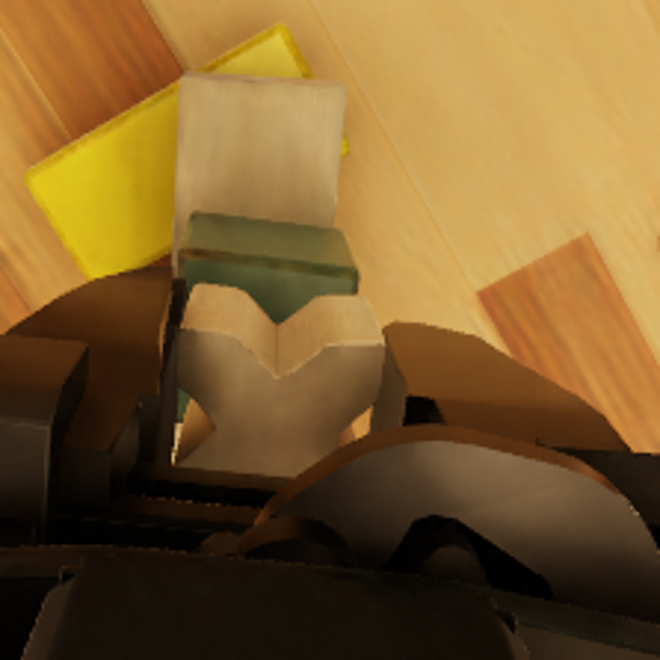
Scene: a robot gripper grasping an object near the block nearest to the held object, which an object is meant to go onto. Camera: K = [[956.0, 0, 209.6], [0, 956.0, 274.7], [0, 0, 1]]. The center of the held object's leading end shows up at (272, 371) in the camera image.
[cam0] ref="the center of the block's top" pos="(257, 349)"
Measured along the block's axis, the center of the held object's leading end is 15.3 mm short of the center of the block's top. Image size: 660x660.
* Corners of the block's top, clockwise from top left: (177, 247), (363, 271), (333, 446), (157, 423)
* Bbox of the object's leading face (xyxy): [180, 279, 368, 461]
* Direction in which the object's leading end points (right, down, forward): [0.06, -0.21, 0.98]
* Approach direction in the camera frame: [0.05, -0.27, 0.96]
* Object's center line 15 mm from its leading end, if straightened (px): (273, 415)
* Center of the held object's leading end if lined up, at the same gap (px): (256, 386)
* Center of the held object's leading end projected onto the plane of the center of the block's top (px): (271, 336)
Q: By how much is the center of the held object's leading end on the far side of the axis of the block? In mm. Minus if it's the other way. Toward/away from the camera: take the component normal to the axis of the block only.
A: -2.2
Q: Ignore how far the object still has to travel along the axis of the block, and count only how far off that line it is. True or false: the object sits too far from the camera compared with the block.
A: False
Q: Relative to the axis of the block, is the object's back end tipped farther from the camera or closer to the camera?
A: Closer
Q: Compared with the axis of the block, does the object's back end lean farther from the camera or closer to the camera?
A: Closer
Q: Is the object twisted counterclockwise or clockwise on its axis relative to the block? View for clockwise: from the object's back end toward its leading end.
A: Counterclockwise
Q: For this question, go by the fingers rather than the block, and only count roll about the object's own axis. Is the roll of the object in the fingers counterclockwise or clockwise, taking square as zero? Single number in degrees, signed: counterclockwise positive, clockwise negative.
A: 0
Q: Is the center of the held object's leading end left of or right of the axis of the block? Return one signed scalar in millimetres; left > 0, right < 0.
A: -2.3
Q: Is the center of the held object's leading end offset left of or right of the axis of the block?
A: Right
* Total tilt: 4 degrees
